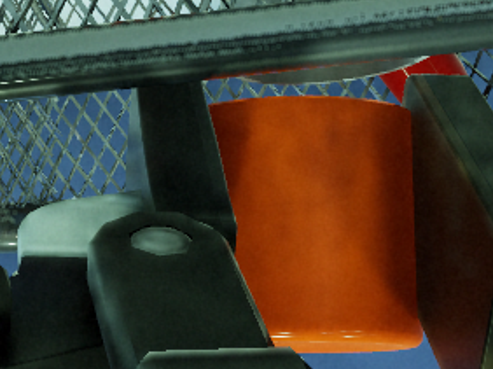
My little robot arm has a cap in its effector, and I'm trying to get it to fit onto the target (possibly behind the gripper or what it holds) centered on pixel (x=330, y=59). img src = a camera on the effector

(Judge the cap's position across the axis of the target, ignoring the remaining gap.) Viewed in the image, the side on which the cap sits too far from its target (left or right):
Left
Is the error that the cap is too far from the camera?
No
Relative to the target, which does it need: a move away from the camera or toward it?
away
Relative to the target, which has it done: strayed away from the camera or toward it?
toward
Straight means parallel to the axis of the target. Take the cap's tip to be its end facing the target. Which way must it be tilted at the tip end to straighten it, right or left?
left
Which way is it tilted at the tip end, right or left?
right
